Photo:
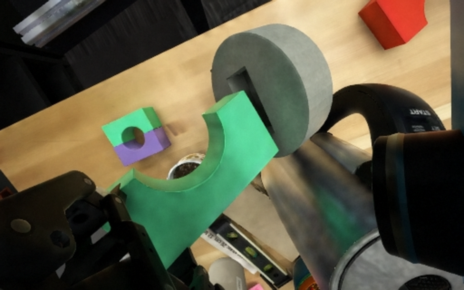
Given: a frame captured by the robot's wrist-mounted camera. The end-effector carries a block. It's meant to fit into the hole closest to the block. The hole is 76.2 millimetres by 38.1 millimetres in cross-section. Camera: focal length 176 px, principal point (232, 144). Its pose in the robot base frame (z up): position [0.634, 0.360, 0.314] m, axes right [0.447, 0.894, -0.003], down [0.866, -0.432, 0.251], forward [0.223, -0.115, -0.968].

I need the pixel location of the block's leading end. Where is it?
(252, 122)
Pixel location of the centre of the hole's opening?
(249, 105)
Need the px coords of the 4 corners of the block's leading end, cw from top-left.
(225, 95), (244, 89), (279, 150), (258, 147)
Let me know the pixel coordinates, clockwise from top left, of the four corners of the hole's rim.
(226, 79), (244, 65), (275, 133), (253, 136)
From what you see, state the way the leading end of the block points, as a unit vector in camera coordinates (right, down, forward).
[0.69, -0.64, 0.34]
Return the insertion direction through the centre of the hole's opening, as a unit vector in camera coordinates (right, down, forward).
[0.74, -0.50, 0.46]
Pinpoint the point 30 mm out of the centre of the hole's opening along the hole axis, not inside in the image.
(229, 116)
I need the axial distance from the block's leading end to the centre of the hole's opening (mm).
11.4 mm
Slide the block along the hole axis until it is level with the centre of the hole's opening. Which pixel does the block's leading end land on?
(259, 118)
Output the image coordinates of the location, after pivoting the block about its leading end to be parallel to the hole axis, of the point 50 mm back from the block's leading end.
(216, 145)
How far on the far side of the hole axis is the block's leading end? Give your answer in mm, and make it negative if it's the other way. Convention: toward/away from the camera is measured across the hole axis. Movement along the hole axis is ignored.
-2.6
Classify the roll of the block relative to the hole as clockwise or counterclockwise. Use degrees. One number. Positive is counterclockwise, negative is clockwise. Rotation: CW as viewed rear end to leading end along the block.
-4.9
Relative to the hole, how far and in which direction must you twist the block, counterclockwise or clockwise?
Twist it 4.9° counterclockwise.
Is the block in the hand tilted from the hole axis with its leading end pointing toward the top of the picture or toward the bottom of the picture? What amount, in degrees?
up, 9.2 degrees
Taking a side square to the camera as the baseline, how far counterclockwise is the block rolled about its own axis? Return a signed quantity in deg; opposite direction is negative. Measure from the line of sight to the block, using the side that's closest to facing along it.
-22.1
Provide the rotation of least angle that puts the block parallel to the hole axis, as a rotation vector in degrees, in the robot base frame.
[-5, -6, -8]
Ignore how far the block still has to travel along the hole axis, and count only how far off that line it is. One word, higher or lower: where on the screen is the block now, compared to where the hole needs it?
lower
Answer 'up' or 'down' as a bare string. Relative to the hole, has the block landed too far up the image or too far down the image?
down
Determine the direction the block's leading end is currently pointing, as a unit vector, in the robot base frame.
[-0.17, 0.85, -0.49]
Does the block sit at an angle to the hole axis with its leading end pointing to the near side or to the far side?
near side
